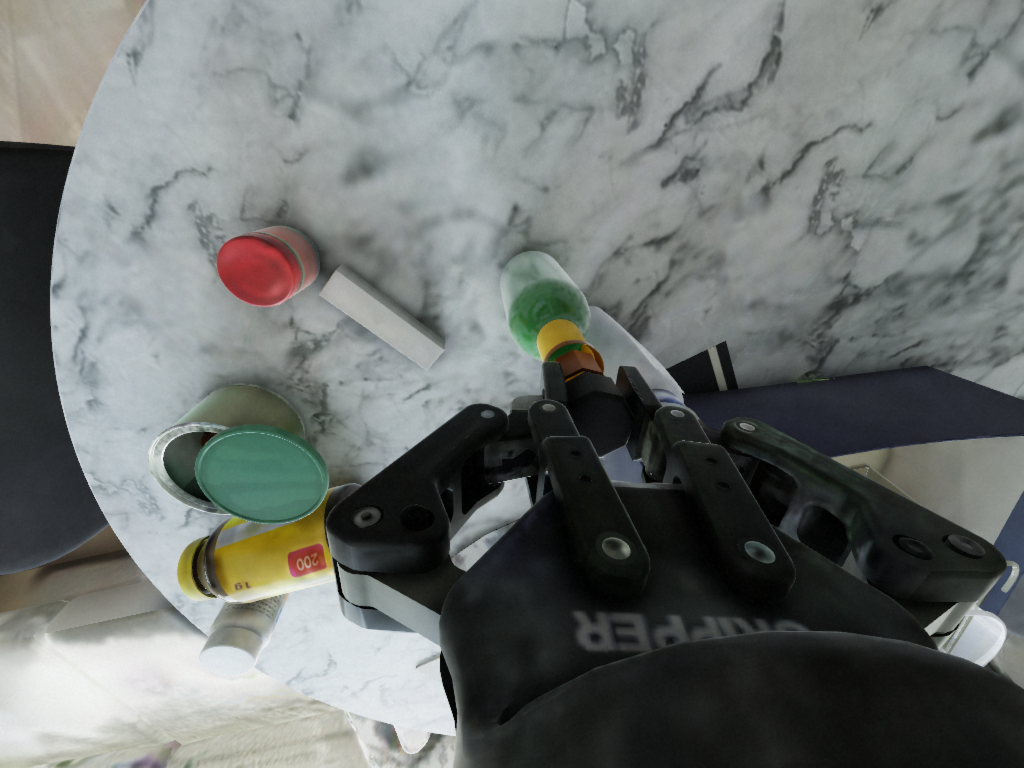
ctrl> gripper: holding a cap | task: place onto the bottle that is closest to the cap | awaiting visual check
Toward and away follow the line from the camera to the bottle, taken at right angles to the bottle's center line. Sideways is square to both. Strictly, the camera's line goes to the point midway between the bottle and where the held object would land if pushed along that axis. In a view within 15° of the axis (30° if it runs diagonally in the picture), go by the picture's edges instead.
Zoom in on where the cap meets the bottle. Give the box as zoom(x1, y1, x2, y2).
zoom(520, 340, 650, 470)
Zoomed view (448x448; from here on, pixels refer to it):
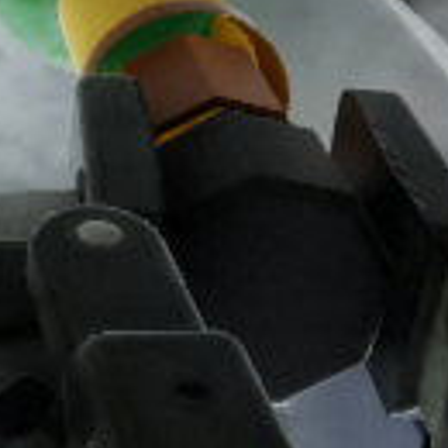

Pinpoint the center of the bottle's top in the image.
(218, 180)

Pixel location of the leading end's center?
(232, 213)

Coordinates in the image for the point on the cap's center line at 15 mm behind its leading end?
(257, 271)

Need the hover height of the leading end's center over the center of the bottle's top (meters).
0.002

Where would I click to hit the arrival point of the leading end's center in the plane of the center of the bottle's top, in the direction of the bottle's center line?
(227, 202)

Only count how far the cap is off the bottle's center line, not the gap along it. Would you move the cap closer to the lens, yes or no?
Yes

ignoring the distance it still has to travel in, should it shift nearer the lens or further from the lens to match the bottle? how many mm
nearer the lens, 3 mm

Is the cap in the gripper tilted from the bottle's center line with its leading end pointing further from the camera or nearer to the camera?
Further

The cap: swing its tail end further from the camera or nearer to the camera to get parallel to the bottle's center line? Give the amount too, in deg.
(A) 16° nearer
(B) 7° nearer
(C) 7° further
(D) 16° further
C

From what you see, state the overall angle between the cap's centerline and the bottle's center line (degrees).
7
